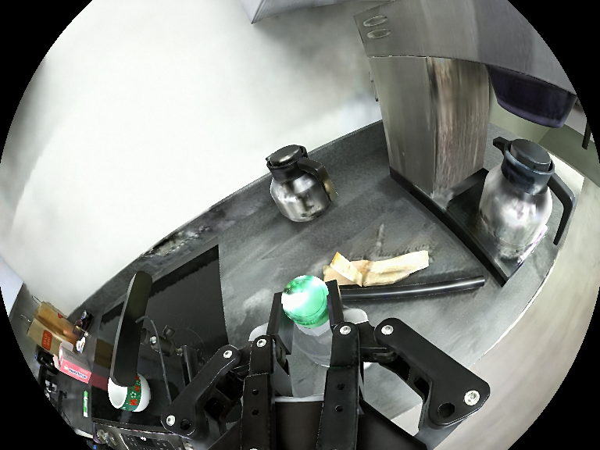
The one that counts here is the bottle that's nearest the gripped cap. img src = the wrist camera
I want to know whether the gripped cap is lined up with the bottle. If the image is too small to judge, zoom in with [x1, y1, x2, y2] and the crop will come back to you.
[280, 260, 380, 360]
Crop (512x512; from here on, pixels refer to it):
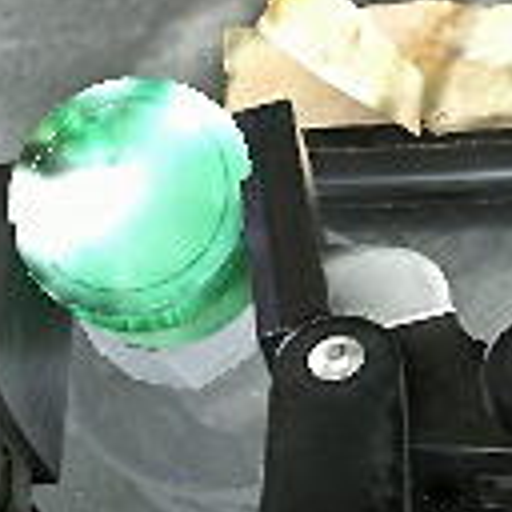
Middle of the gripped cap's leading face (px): (164, 235)
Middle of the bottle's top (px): (151, 278)
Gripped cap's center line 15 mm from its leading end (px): (134, 204)
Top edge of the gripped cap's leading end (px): (157, 129)
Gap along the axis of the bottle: 8 mm
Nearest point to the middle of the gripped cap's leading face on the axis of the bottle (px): (132, 258)
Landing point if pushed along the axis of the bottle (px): (181, 256)
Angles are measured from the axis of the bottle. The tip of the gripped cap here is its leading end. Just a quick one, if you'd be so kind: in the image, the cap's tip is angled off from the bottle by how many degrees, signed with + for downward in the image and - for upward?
-7°
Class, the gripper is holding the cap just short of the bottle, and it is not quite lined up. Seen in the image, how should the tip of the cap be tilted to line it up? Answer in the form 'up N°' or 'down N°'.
down 7°
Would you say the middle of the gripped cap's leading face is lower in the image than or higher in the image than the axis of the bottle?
Higher
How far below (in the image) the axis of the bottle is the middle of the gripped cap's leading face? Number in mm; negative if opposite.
-3
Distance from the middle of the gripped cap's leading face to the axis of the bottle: 5 mm
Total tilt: 8 degrees
